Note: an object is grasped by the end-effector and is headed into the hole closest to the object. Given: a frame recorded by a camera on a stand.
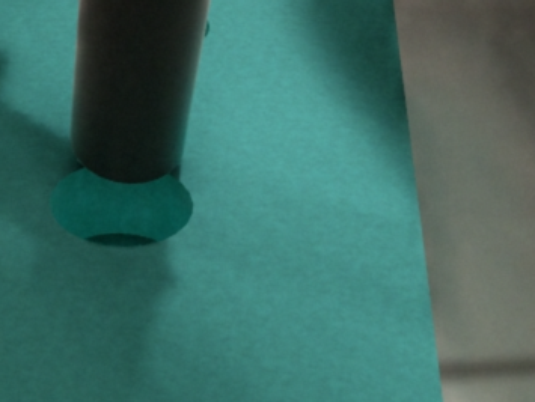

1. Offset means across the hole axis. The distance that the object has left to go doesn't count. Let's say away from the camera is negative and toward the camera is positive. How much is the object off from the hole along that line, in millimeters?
-13.5 mm
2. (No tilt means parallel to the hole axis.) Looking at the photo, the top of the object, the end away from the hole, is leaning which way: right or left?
right
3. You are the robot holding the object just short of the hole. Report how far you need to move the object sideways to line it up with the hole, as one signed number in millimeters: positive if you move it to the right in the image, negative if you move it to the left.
-0.6 mm
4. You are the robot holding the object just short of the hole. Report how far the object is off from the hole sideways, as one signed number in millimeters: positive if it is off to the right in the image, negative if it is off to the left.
+0.6 mm
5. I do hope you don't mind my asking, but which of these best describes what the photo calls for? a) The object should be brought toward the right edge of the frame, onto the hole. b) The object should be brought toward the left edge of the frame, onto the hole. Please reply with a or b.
b
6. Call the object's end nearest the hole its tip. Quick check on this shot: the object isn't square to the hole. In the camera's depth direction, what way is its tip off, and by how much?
Away from the camera, 14°
